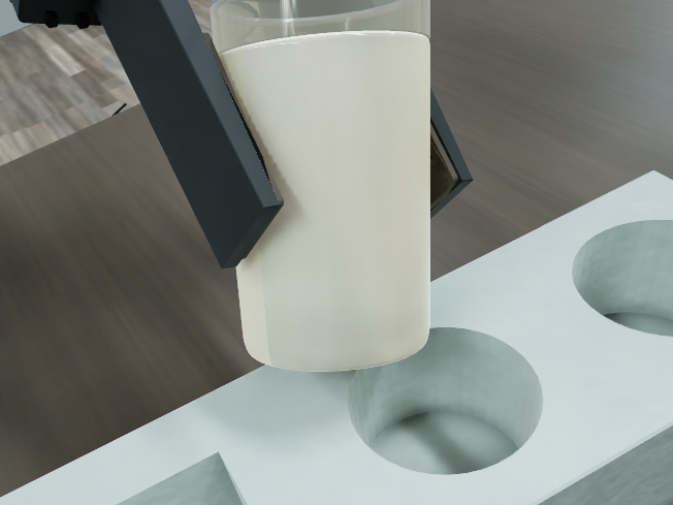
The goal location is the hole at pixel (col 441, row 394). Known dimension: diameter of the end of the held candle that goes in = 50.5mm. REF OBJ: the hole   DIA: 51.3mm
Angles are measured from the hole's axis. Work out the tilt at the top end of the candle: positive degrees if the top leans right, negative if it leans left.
+4°

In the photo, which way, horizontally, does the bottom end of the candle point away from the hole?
Left

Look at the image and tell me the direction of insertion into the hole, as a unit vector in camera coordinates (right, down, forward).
[0.18, 0.64, 0.75]

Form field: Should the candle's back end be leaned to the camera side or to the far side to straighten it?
The back end should be leaned 29° to the camera side.

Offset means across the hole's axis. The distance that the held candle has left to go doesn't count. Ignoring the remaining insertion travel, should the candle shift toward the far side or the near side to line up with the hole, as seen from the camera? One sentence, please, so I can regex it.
It should shift toward the near side.

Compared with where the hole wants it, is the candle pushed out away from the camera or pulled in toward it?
Pushed out

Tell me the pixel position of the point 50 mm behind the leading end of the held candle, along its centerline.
[326, 151]

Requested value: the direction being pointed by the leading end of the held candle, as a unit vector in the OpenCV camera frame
[0.08, 0.94, 0.34]

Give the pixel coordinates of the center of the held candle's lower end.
[336, 344]

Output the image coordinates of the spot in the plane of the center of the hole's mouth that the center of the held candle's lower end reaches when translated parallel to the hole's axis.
[341, 372]
